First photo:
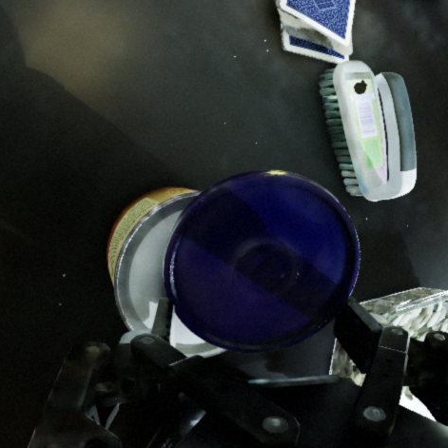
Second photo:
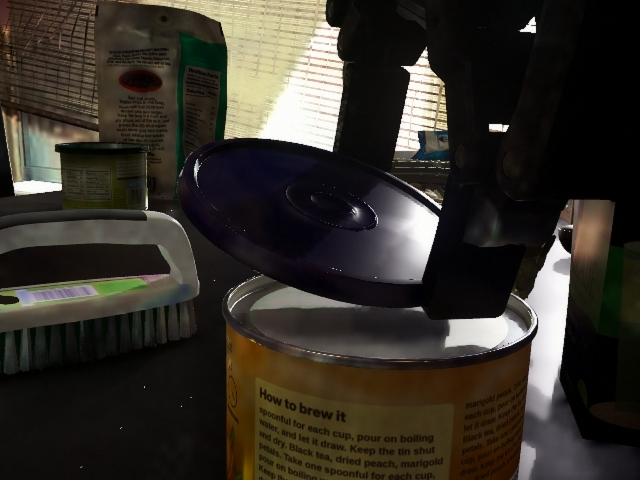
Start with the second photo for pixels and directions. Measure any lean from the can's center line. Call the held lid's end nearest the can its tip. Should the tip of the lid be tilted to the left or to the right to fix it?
The tip should be tilted to the right.

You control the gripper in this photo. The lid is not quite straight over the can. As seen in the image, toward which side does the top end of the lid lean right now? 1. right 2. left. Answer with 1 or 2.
1

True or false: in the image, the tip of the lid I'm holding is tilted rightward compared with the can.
False

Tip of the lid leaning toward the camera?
No

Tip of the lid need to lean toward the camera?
Yes

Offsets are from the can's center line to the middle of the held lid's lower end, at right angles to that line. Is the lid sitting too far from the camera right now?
Yes

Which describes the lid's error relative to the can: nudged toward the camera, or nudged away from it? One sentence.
It's nudged away from the camera.

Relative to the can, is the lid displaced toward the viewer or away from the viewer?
Away from the viewer

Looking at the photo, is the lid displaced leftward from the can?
Yes

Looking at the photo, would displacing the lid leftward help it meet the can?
No

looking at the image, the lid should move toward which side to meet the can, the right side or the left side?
the right side
